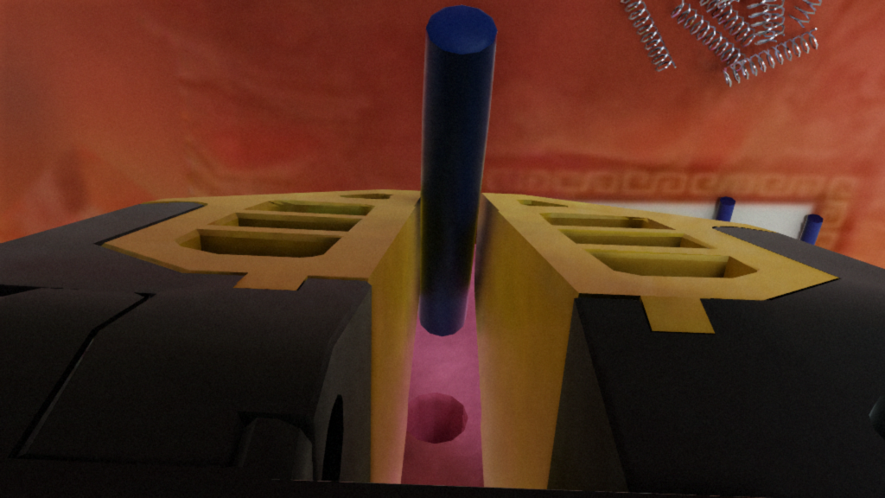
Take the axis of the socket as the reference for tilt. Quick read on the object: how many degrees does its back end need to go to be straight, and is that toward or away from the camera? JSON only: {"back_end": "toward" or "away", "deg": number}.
{"back_end": "away", "deg": 17.7}
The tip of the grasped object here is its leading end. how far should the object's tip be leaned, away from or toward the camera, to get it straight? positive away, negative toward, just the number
-17.7°
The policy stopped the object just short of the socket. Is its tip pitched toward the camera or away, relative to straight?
Its tip is pitched away from the camera.
